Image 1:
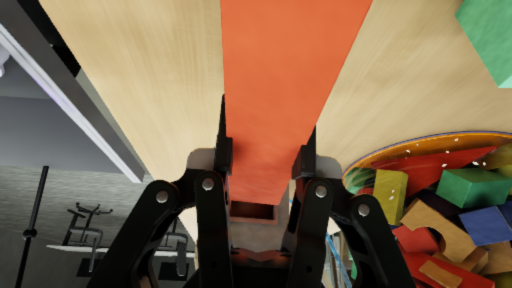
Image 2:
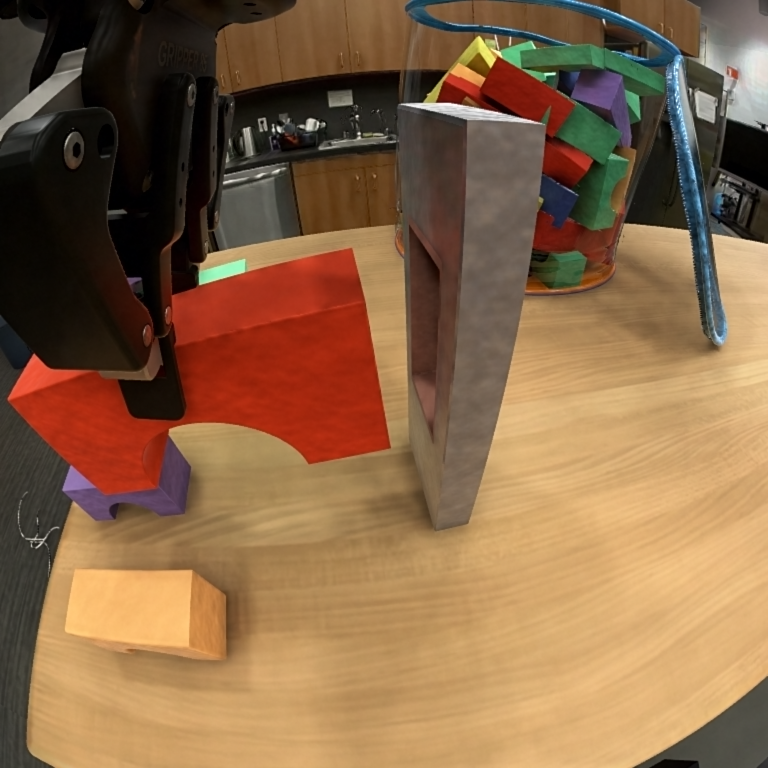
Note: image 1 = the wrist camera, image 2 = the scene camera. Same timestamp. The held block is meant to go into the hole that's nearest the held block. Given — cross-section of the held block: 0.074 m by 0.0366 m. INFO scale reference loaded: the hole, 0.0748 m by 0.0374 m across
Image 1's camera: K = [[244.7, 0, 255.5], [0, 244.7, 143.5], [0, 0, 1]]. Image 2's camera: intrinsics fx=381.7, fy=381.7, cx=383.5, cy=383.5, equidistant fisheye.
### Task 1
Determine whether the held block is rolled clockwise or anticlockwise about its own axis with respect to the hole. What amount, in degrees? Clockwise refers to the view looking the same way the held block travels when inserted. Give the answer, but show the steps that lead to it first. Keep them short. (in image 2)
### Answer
Across its leading end, its midline runs from (357, 270) to (383, 416)
Matched to the hole, that would run from (357, 269) to (384, 417)
So it's rolled about 1° clockwise
=> 1° clockwise
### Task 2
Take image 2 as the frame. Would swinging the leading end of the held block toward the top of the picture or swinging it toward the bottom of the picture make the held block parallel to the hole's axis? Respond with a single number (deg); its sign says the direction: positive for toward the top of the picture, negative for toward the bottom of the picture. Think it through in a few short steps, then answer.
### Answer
Leading end at (372, 355)
50 mm back along its center line: (247, 381)
If it were straight, that would be at (245, 377)
The difference has a component of 4.9 px toward the bottom of the picture
At about 2.59 px/mm, that's 4.9 / 2.59 = 1.9 mm
Its rear end leans asin(1.9 / 50) = 2° that way, so its leading end points toward the top of the picture
=> -2
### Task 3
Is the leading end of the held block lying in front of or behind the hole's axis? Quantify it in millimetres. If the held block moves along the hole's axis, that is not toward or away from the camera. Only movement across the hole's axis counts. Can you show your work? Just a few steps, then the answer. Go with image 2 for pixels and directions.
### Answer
Image 2: leading end at (372, 355), hole at (422, 336)
Image 1: leading end at (257, 158), hole at (255, 174)
Let g be the gap along the axis, d the offset away from image 2's camera, and s the offset downward in image 2
s ≈ 4.2 mm
In image 2 it looks 19.6 mm out along the axis: 0.98 g + 0.2 d = 19.6
In image 1 it looks 0.2 mm across the axis (right is positive): 0.72 d - 0.7 s = 0.2
Solving: g = 19.1 mm, d = 4.4 mm
=> 4.4 mm behind
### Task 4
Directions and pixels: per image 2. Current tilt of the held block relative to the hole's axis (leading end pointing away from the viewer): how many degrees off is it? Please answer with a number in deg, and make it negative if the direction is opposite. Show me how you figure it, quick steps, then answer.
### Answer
If it were straight, the held block would be seen about 86° from end-on
It's seen about 89° from end-on
Its rear end leans 89 - 86 = 3° away from the viewer, so its leading end points toward the viewer
=> -3
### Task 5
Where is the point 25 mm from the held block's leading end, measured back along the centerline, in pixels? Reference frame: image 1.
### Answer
(260, 142)
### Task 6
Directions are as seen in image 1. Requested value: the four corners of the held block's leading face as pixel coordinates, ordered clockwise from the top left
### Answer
(240, 120), (281, 125), (278, 205), (229, 200)
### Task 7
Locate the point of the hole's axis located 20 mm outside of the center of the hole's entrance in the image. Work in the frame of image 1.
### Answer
(256, 165)
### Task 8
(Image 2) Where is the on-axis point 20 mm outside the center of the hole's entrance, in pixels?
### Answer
(369, 344)
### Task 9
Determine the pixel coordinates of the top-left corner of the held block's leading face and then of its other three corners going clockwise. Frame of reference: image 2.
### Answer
(352, 246), (365, 301), (391, 449), (377, 387)
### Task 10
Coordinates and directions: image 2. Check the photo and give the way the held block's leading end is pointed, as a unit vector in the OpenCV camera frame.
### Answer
[0.98, -0.20, 0.04]
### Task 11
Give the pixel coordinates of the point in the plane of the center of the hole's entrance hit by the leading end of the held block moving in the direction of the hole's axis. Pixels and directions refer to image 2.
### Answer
(422, 347)
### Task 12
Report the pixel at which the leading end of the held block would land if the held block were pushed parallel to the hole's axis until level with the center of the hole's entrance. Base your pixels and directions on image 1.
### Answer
(256, 168)
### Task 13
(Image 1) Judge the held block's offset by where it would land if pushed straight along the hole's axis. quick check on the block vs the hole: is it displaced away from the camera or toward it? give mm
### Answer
away from the camera, 6.0 mm
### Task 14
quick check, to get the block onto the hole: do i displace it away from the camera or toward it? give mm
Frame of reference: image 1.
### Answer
toward the camera, 6.0 mm
